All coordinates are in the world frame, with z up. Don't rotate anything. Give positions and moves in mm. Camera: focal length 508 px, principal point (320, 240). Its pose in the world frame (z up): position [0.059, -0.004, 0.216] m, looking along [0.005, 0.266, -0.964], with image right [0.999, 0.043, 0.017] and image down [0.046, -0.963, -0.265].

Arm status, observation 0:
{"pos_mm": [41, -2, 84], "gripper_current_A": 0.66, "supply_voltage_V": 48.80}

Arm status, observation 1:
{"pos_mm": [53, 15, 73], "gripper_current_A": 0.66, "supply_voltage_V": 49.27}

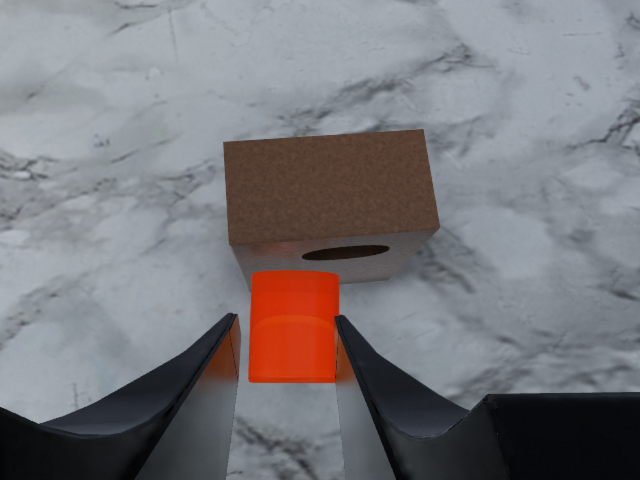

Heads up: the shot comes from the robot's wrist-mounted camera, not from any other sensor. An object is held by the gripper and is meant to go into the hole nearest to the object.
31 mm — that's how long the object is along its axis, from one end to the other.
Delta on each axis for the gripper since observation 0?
[12, 17, -11]
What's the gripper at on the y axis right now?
15 mm
